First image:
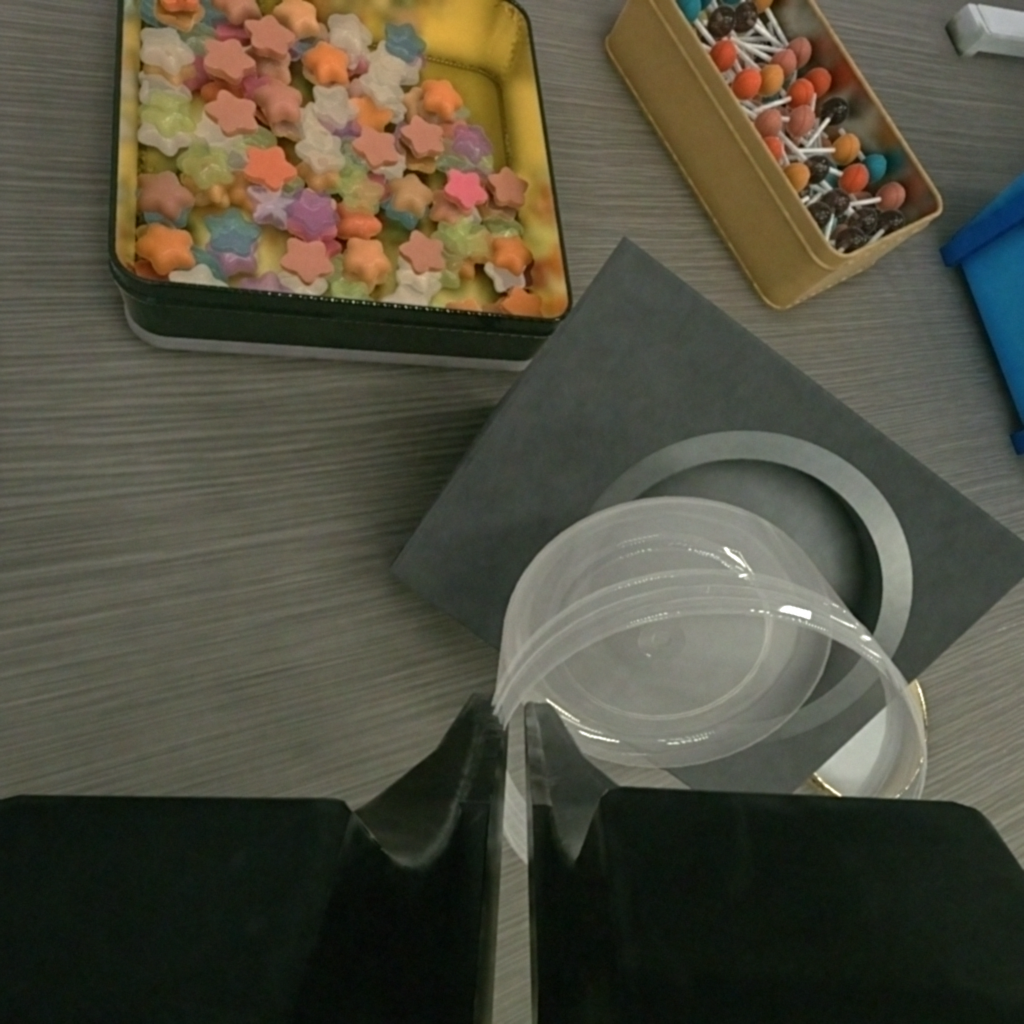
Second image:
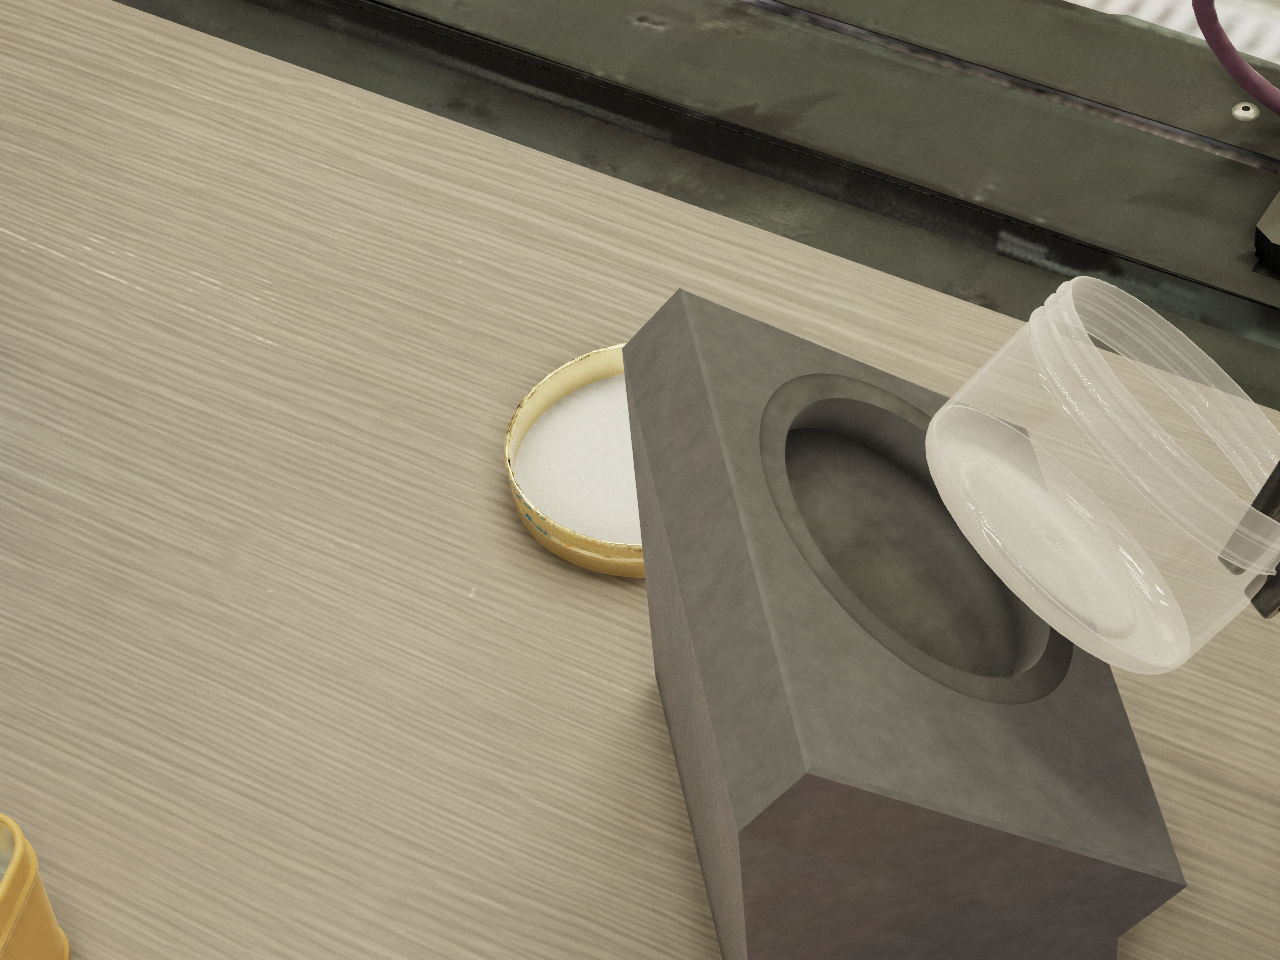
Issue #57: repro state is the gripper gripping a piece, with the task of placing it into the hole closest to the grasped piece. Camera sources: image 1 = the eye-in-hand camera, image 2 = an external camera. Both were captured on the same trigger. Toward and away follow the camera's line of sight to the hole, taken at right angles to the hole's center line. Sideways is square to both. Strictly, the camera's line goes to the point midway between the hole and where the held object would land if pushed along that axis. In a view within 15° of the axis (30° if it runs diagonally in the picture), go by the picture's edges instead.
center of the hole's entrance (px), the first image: [731, 598]
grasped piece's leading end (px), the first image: [659, 630]
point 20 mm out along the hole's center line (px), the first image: [747, 627]
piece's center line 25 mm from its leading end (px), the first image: [676, 694]
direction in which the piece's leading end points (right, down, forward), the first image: [0.06, -0.42, 0.91]
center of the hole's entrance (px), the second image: [920, 534]
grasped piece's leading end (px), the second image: [1041, 553]
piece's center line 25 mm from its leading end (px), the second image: [1116, 482]
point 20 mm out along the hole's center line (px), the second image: [974, 484]
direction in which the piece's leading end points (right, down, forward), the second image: [-0.64, 0.67, 0.38]
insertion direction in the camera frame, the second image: [-0.59, 0.60, 0.54]
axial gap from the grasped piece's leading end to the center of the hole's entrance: 21.9 mm
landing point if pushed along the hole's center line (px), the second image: [980, 606]
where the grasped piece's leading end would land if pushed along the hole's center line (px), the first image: [652, 598]
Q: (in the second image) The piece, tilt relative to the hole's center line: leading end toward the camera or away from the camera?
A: toward
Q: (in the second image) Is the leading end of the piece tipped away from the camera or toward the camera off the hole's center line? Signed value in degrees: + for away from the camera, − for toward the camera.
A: -10
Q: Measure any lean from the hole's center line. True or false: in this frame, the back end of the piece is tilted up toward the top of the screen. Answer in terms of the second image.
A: True
